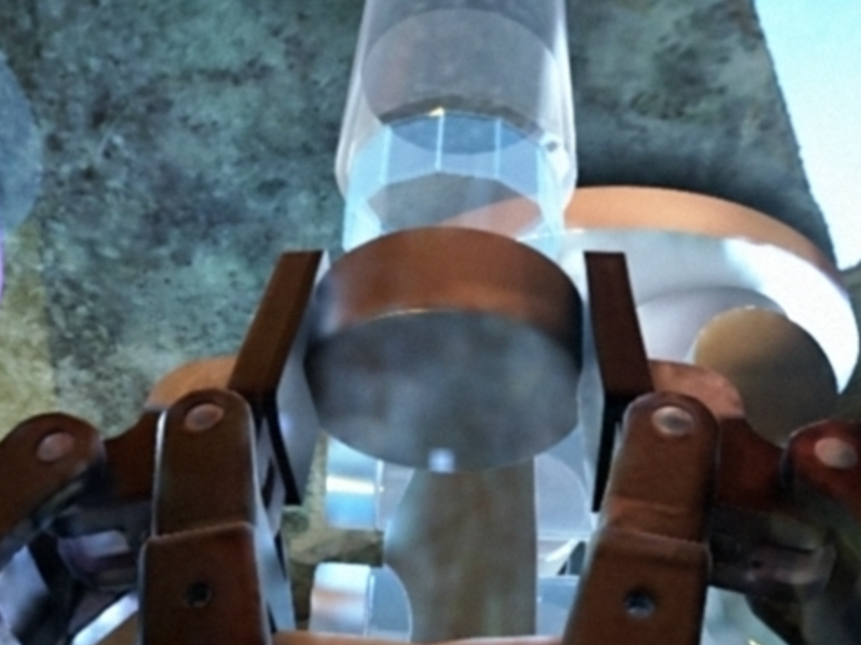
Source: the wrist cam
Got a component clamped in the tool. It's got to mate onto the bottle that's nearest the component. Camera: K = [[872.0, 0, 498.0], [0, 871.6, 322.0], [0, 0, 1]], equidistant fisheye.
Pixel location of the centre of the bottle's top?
(451, 241)
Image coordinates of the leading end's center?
(448, 320)
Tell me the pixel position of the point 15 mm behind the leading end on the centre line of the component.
(444, 400)
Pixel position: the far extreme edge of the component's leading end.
(444, 397)
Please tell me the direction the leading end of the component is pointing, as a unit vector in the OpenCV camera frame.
[0.00, -0.78, 0.63]
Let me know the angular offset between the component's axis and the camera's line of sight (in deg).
51 deg
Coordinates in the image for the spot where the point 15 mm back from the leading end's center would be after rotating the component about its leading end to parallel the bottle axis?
(444, 406)
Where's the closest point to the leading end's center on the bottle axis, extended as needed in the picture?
(447, 319)
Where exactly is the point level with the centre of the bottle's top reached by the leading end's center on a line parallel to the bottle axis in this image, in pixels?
(452, 243)
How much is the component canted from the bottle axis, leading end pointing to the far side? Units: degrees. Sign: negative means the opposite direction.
+6
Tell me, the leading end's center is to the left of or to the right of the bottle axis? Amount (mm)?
0 mm
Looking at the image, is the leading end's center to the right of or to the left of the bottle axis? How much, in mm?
0 mm
